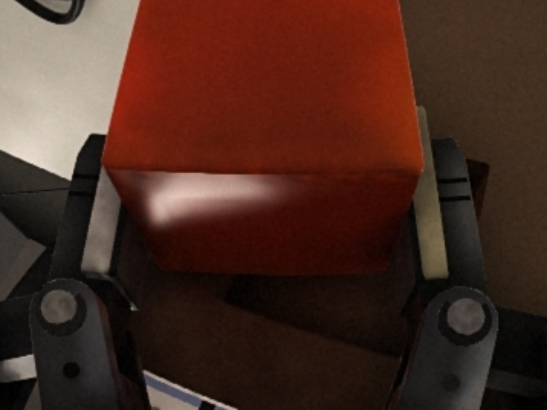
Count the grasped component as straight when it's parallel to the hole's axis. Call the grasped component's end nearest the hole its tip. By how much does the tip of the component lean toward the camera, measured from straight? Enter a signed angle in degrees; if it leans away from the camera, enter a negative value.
2°
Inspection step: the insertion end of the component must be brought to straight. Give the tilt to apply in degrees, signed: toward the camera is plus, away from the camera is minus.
-2°
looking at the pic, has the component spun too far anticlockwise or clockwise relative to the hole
anticlockwise
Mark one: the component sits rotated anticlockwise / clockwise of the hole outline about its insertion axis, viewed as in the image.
anticlockwise
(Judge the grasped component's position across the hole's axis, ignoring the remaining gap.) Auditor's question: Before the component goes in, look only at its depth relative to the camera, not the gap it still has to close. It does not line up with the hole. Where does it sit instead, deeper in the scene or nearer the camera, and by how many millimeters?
Deeper in the scene, 11.3 mm
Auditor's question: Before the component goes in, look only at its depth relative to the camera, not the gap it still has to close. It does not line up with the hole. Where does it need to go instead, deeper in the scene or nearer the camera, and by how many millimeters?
Nearer the camera, 11.3 mm
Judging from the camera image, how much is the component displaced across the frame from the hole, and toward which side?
21.4 mm toward the left
